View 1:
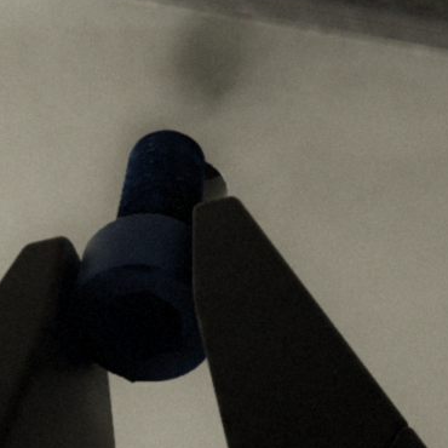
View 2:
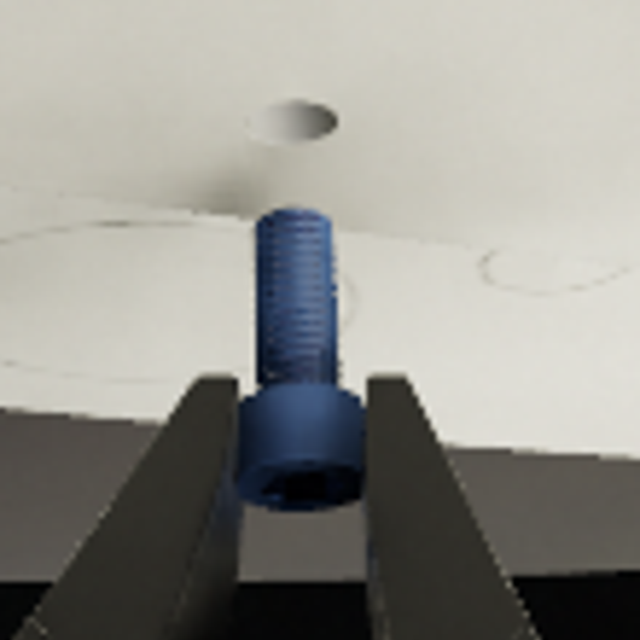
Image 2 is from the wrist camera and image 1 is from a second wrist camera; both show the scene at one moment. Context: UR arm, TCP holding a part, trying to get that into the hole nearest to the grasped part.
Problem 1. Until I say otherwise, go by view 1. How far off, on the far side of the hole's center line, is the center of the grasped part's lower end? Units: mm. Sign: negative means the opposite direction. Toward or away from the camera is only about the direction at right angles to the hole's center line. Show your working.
View 1: leading end at [167, 160], hole at [188, 193]
View 2: leading end at [293, 228], hole at [291, 124]
Let g be the gap along the axis, d the offset away from view 1's camera, and s the offset to the right in view 1
s ≈ -3.2 mm
In view 1 it looks -2.9 mm out along the axis: 0.43 g + 0.9 d + 0.03 s = -2.9
In view 2 it looks 10.5 mm out along the axis: 0.88 g - 0.41 d - 0.22 s = 10.5
Solving: g = 7.9 mm, d = -6.9 mm
Answer: -6.9

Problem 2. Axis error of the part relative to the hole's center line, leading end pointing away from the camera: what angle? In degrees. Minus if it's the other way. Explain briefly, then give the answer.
Leading end at [167, 160]
20 mm back along its center line: [151, 268]
If it were straight, that would be at [141, 245]
The difference has a component of 20.5 px farther from the camera
At about 9.59 px/mm, that's 20.5 / 9.59 = 2.1 mm
Its rear end leans asin(2.1 / 20) = 6° that way, so its leading end points closer to the camera
Answer: -6

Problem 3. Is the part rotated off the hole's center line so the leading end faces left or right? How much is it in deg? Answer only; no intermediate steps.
4 degrees left

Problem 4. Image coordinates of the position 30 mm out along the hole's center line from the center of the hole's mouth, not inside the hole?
[155, 330]

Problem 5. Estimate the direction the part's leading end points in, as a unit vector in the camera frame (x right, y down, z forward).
[0.18, -0.42, 0.89]

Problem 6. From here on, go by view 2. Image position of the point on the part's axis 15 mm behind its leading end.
[298, 361]

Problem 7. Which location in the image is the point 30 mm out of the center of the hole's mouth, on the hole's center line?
[306, 414]

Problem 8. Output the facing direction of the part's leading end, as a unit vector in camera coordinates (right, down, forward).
[-0.02, -0.85, 0.53]

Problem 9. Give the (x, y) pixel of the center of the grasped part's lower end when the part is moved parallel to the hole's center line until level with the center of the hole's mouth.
[289, 159]

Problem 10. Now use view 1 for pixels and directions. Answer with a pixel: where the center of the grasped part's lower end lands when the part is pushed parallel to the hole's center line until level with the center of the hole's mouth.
[175, 133]

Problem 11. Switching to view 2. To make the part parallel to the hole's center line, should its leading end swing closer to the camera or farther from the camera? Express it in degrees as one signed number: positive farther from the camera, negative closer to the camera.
-7

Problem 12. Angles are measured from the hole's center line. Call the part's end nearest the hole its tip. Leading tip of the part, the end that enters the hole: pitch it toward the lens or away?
Toward the lens
